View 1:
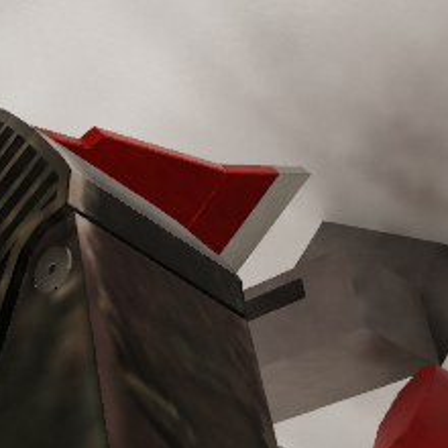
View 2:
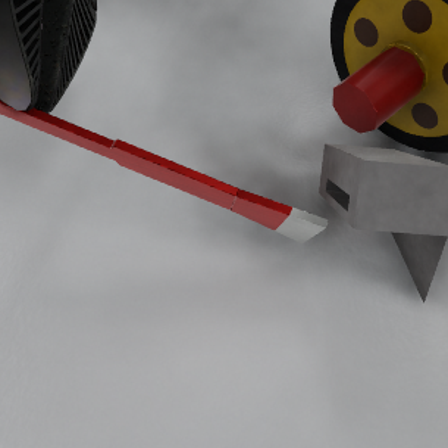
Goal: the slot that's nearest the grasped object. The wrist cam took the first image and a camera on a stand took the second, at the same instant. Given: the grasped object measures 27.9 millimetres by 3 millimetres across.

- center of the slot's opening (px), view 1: (246, 311)
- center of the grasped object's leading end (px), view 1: (268, 220)
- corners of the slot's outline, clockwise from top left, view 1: (191, 324), (301, 277), (306, 297), (194, 344)
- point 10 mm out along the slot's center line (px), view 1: (216, 297)
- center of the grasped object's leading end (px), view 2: (314, 232)
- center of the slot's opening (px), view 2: (336, 193)
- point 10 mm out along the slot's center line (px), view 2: (305, 190)
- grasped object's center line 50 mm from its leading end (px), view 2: (180, 177)
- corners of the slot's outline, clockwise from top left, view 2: (327, 178), (349, 195), (347, 212), (325, 191)
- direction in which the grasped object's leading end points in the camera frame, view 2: [0.92, 0.38, 0.04]
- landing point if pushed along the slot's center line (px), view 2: (322, 233)
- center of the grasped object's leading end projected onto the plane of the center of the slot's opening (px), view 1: (276, 225)
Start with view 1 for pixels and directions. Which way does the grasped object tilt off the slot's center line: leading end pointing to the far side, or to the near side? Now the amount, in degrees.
far side, 16°
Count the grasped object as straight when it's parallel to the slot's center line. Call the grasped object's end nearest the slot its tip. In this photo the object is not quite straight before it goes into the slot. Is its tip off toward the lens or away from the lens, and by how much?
Away from the lens, 16°
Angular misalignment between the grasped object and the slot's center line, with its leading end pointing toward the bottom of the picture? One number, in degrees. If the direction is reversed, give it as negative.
-8
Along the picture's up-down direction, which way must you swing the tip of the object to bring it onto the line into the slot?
Downward
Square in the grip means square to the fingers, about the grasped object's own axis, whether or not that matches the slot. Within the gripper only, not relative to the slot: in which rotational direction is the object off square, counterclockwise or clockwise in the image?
Counterclockwise
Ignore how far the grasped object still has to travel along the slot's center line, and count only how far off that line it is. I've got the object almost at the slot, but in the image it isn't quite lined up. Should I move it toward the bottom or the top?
bottom
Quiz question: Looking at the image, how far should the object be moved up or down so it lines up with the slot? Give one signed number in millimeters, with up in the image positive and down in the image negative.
-19.9 mm
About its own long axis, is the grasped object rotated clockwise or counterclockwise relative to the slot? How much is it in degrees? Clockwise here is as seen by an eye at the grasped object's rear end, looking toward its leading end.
counterclockwise, 29°
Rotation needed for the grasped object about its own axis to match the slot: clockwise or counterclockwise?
clockwise
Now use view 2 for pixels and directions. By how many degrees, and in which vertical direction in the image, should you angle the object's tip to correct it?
18° up
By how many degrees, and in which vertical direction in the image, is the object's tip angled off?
18° down
